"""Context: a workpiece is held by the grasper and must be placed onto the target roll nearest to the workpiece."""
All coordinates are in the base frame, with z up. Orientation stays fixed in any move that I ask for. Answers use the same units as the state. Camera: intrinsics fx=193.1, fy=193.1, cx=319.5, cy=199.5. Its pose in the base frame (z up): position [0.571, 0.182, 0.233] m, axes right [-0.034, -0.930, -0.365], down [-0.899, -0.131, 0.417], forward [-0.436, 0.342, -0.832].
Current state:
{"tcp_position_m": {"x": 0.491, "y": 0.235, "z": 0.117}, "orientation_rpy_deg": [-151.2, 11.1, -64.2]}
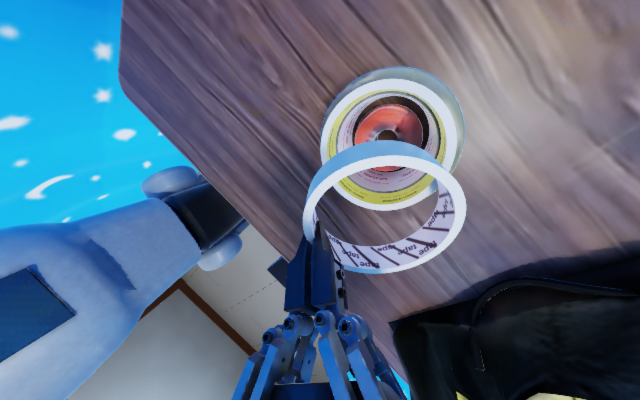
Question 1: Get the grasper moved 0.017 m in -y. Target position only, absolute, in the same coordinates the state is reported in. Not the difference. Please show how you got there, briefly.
Now at {"x": 0.491, "y": 0.235, "z": 0.117}
Move by {"x": 0.000, "y": -0.017, "z": 0.000}
x: 0.491 + 0.000 = 0.491
y: 0.235 - 0.017 = 0.218
z: 0.117 + 0.000 = 0.117
Final answer: {"x": 0.491, "y": 0.218, "z": 0.117}
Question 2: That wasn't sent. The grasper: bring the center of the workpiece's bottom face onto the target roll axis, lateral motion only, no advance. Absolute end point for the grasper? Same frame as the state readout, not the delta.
{"x": 0.524, "y": 0.236, "z": 0.117}
